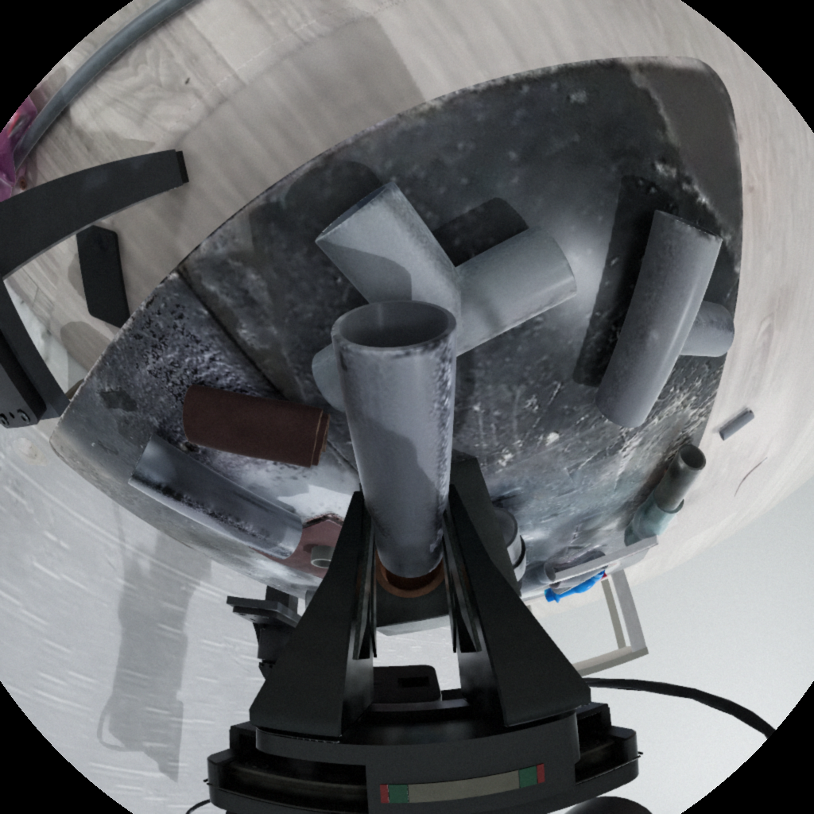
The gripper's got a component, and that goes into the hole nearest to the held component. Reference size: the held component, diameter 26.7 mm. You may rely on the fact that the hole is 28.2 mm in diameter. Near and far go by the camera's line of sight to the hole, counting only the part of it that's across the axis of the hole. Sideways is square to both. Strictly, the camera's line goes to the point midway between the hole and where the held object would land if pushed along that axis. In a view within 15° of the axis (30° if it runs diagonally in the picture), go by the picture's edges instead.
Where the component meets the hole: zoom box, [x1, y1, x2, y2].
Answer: [190, 340, 510, 660]
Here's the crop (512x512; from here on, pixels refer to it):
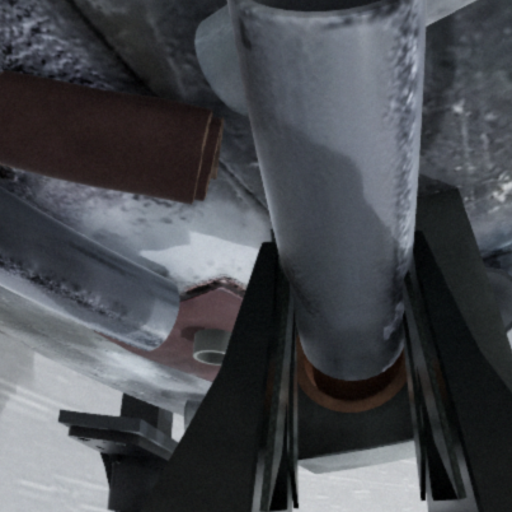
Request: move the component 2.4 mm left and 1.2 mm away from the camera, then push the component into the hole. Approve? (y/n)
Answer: No. Swing the component's rear end 9° left and 2° toward the camera, pivoting on its leading end. Then make that move, and guide it straight in.
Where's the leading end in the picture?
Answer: (352, 334)
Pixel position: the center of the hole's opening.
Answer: (352, 353)
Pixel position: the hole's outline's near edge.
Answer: (373, 395)
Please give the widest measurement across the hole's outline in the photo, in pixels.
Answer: 100 px
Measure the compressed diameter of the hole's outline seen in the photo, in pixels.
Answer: 90 px
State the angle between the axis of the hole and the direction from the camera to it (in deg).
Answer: 22°
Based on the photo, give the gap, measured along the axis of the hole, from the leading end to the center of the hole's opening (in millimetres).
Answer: 15.4 mm
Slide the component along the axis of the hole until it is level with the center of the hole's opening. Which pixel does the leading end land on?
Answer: (362, 353)
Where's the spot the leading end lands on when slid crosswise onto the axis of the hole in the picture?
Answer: (342, 334)
